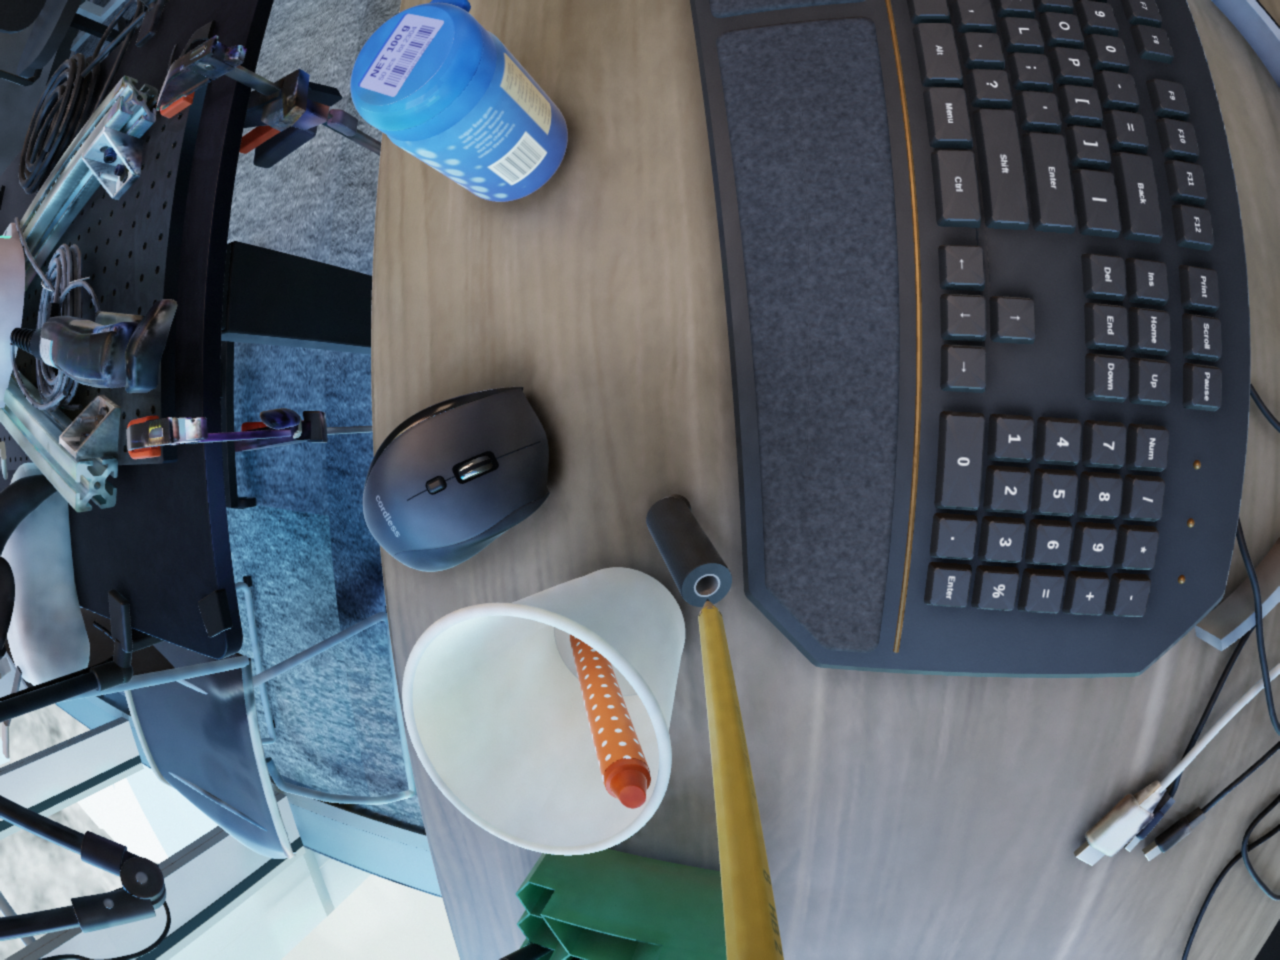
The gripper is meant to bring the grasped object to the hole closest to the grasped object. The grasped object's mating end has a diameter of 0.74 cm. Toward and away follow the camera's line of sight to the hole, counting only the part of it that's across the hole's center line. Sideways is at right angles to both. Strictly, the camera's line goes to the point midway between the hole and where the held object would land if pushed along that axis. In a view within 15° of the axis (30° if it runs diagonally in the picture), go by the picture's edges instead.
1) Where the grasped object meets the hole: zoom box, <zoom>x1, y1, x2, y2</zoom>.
<zoom>660, 570, 770, 680</zoom>
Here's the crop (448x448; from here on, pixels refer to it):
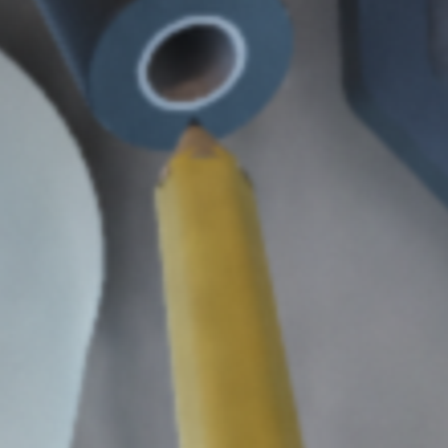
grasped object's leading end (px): (193,120)
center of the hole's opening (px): (192,63)
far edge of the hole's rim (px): (210,95)
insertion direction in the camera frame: [-0.23, -0.41, 0.88]
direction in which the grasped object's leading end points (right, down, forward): [0.05, -0.16, 0.99]
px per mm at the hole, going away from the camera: 8.9
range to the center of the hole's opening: 21.3 cm
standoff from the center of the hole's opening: 8 mm
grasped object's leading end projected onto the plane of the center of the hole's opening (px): (164,67)

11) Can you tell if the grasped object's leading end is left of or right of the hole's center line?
left

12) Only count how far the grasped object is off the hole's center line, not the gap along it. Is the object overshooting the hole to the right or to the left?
left

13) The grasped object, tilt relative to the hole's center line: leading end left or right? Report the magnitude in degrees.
right, 6.9 degrees

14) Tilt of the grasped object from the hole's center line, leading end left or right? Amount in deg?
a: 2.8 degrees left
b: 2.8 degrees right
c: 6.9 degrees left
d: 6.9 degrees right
d

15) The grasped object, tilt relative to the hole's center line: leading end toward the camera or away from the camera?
away
